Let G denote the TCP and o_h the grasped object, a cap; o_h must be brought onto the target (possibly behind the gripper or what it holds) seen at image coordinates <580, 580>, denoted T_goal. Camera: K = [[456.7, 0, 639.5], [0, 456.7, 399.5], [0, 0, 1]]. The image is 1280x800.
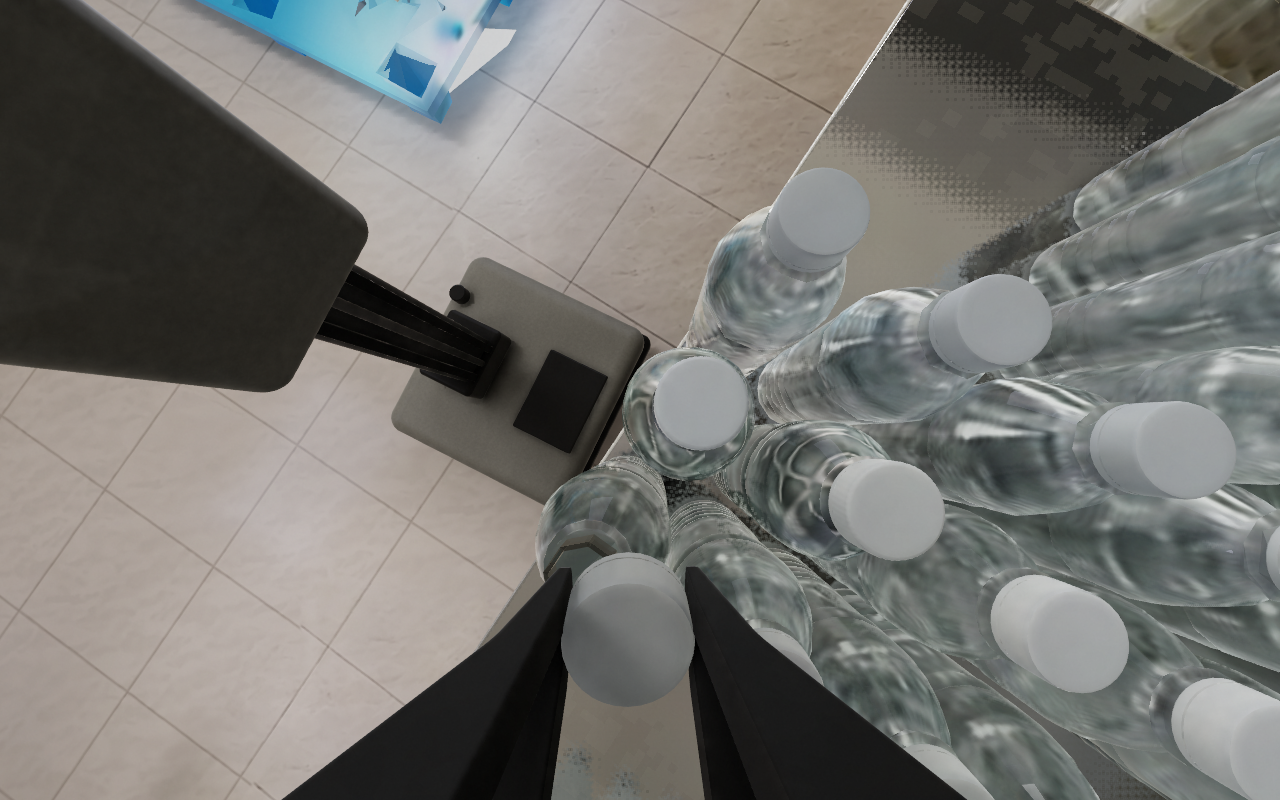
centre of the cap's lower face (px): [628, 608]
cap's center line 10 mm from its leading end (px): [628, 634]
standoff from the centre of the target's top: 27 mm
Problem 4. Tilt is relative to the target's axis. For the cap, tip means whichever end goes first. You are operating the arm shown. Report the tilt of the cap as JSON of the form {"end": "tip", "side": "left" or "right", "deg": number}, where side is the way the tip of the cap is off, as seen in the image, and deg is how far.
{"end": "tip", "side": "left", "deg": 7}
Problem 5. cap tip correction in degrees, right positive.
7
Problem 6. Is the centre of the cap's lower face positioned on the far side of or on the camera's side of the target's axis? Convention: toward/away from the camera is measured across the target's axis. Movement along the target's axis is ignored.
camera's side
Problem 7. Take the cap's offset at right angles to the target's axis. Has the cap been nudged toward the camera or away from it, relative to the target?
Toward it
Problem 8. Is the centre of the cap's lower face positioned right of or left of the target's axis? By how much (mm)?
14 mm right
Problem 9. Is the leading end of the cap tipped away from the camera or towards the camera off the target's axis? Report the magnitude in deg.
9 degrees towards
